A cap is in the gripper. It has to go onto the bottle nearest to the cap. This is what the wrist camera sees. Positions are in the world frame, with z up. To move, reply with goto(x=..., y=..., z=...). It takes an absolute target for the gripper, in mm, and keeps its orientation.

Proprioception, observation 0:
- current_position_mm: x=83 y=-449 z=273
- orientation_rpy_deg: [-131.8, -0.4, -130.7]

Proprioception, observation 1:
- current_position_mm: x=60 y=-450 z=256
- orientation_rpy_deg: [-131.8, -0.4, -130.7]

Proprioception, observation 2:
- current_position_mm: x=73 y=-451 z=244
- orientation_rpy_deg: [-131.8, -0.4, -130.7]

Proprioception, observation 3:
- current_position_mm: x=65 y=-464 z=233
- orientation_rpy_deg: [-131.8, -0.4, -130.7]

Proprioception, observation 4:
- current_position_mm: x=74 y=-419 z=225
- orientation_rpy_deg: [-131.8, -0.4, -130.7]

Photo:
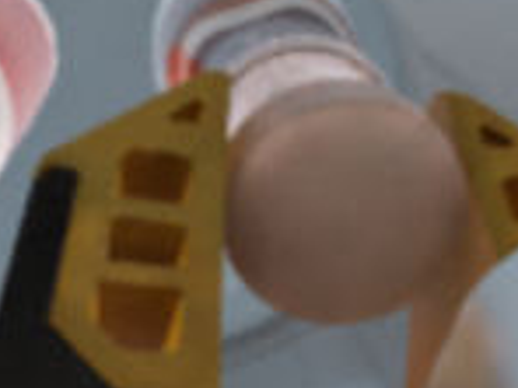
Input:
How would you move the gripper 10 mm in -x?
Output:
goto(x=64, y=-419, z=225)

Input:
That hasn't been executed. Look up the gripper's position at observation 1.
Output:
x=60 y=-450 z=256

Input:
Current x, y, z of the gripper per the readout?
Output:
x=74 y=-419 z=225

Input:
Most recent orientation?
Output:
[-131.8, -0.4, -130.7]
